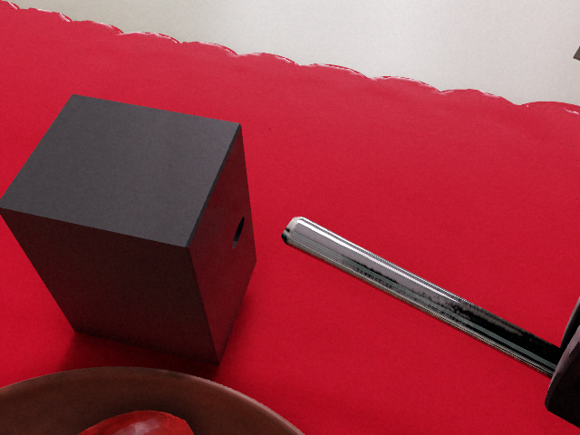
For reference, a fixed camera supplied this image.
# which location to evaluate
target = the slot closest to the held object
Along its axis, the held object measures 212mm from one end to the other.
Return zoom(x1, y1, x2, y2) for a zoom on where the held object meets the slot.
zoom(200, 140, 410, 350)
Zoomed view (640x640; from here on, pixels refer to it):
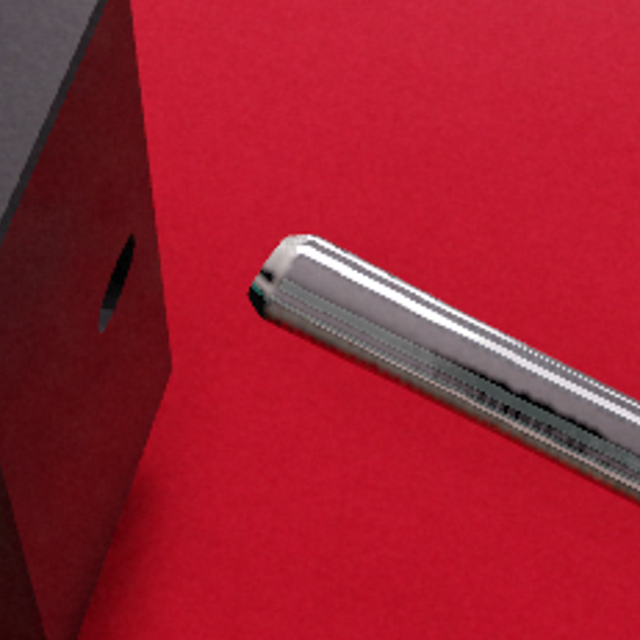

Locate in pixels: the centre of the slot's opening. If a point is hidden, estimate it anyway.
(117, 282)

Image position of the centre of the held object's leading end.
(268, 265)

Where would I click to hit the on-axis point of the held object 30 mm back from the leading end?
(549, 412)

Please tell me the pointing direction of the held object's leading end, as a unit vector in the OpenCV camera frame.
[-0.86, -0.44, 0.26]

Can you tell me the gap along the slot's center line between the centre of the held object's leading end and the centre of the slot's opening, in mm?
15.2 mm

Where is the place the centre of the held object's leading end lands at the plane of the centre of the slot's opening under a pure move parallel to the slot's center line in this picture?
(116, 235)

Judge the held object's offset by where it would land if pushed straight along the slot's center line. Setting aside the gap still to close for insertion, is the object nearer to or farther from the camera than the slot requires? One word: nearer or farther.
nearer

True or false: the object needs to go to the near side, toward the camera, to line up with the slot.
False

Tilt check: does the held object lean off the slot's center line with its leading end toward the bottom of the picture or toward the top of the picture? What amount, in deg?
Up, 16 degrees

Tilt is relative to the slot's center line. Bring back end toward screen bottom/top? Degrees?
Toward screen top, 16°

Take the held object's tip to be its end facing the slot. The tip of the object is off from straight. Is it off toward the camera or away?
away

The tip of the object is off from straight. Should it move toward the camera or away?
toward
